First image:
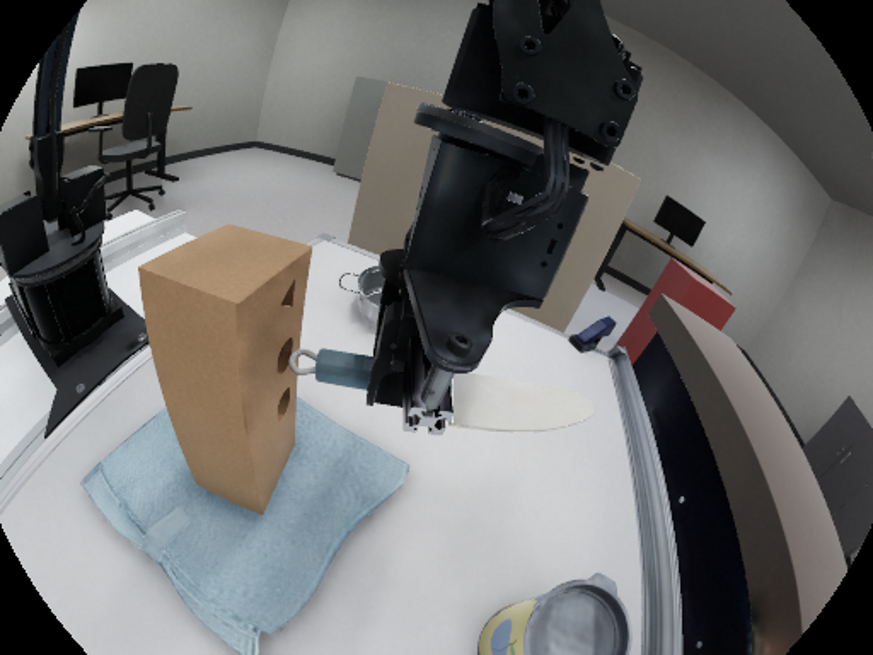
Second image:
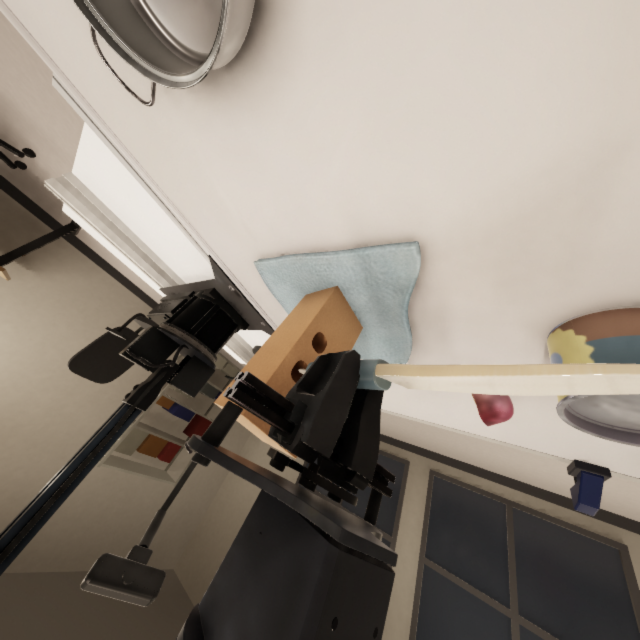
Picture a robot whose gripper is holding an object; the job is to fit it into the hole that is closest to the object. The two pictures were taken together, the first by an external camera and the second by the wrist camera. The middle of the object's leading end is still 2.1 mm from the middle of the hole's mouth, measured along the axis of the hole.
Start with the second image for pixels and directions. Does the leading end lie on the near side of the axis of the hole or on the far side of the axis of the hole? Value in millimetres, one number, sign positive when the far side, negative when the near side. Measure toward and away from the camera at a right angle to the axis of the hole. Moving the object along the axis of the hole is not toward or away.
0
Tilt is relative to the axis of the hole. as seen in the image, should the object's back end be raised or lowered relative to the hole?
it should be lowered.
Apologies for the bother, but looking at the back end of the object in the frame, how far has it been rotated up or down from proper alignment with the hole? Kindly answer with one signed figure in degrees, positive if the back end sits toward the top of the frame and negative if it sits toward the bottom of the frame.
+3°
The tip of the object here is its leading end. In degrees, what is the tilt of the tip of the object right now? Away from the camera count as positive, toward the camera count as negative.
+9°
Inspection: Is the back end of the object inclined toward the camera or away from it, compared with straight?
The back end is inclined 9° toward the camera.
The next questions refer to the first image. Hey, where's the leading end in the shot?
(289, 359)
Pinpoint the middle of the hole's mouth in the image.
(285, 357)
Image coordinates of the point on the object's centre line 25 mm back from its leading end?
(345, 369)
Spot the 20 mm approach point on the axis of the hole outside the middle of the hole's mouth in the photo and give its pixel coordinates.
(327, 371)
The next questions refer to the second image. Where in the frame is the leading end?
(302, 372)
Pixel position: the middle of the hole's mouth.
(300, 372)
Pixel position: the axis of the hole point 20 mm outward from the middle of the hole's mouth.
(320, 374)
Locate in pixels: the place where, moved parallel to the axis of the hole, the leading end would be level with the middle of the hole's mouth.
(300, 372)
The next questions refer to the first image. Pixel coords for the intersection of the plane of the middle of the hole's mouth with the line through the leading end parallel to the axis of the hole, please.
(285, 357)
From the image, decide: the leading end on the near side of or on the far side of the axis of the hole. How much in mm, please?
0 mm
